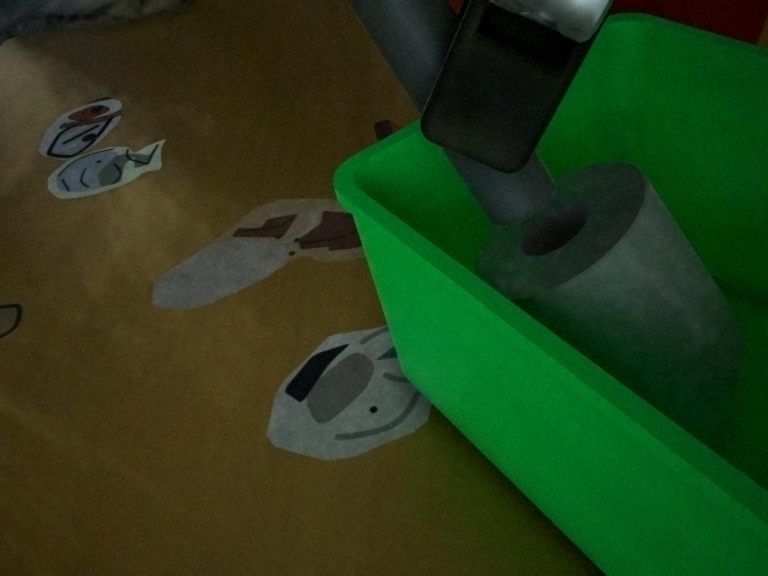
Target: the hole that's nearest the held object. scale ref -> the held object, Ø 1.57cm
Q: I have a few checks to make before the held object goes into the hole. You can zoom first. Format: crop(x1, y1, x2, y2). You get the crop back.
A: crop(350, 0, 720, 370)
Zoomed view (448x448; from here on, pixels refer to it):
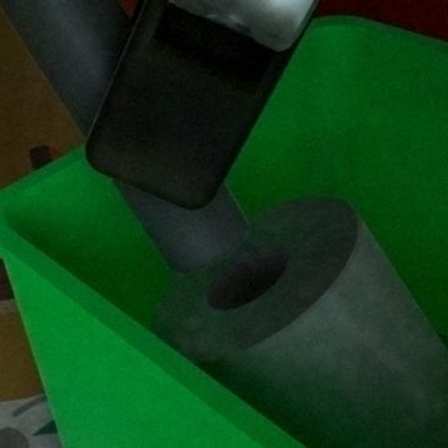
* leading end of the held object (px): (211, 251)
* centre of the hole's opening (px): (246, 276)
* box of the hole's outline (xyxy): [207, 243, 289, 310]
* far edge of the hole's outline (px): (233, 259)
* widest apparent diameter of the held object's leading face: 91 px
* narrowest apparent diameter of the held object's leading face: 32 px
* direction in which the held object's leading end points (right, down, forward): [0.56, 0.75, 0.34]
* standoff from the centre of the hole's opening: 8.3 mm
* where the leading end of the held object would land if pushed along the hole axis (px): (236, 284)
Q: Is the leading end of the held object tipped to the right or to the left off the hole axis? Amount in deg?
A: left, 5 deg
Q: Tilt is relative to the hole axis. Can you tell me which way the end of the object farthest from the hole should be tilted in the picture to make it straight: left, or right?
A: Left
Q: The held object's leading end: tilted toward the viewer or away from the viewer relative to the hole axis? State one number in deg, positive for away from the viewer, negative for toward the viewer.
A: -5
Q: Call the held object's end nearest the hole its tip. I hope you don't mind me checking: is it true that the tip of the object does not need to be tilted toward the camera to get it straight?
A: Yes
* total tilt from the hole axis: 7 deg
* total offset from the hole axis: 2.2 mm
